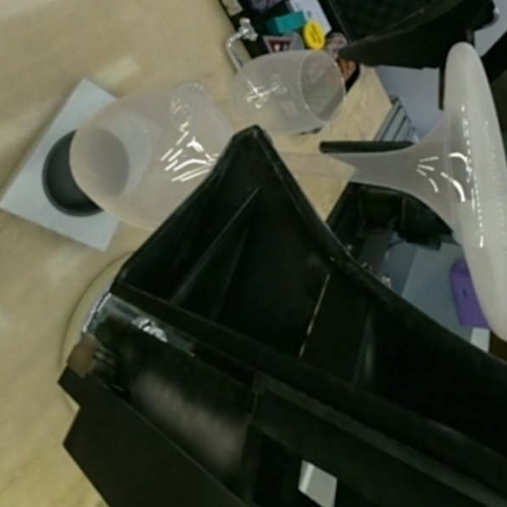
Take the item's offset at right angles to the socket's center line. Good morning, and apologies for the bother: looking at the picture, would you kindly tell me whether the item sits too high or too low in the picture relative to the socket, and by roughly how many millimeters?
Too high, by 16.1 mm
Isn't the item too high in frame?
Yes
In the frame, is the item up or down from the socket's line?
It's up from the line in the frame.
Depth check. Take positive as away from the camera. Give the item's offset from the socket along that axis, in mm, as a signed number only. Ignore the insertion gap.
-13.8
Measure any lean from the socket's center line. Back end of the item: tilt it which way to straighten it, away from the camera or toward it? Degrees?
Toward the camera, 9°
